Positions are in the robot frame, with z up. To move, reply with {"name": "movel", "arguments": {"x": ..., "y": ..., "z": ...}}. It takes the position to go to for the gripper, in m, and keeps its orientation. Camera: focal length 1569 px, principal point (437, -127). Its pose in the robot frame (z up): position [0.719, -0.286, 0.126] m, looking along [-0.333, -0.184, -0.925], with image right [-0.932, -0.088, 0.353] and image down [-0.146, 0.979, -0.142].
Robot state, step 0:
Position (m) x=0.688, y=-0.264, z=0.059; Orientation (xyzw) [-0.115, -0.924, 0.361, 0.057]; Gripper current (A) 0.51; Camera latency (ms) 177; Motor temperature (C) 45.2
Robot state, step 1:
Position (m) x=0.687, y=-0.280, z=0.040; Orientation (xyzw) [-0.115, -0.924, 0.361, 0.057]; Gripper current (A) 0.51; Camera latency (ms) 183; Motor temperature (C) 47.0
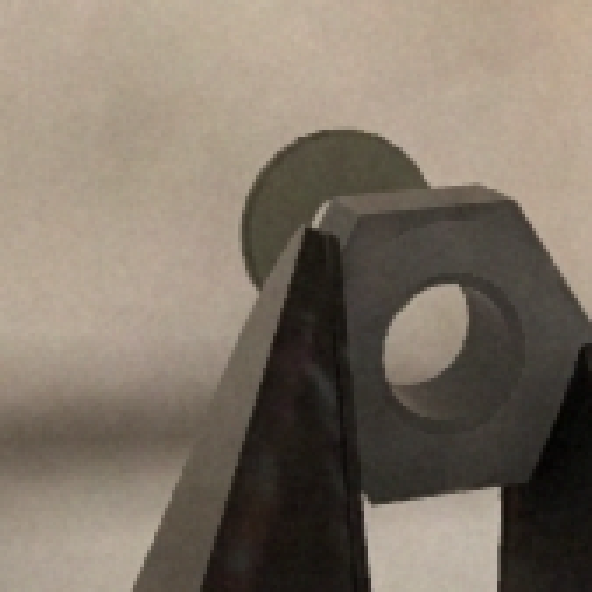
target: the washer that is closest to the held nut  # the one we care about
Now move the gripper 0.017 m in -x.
{"name": "movel", "arguments": {"x": 0.670, "y": -0.280, "z": 0.040}}

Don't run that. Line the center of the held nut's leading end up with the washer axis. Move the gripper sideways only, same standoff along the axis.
{"name": "movel", "arguments": {"x": 0.681, "y": -0.283, "z": 0.040}}
